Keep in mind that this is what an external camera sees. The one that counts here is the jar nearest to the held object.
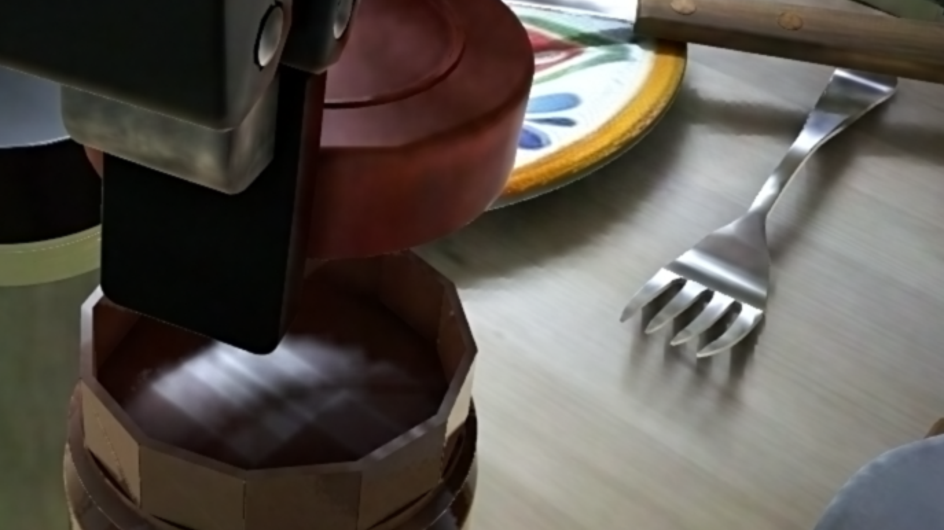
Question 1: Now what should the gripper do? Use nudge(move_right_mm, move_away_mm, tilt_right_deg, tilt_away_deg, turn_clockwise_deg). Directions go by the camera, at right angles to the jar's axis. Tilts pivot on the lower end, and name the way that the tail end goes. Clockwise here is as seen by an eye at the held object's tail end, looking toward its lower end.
nudge(-1.9, -18.9, -2, 1, 0)
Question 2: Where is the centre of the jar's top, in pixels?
(277, 328)
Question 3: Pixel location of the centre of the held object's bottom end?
(300, 123)
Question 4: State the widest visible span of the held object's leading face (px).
434
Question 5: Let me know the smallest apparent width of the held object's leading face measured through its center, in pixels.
242
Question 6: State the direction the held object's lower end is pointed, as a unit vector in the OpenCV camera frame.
[-0.10, 0.82, 0.56]
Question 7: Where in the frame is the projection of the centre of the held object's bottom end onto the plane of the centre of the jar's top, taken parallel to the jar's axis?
(295, 234)
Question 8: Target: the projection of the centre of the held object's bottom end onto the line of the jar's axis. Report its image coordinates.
(281, 211)
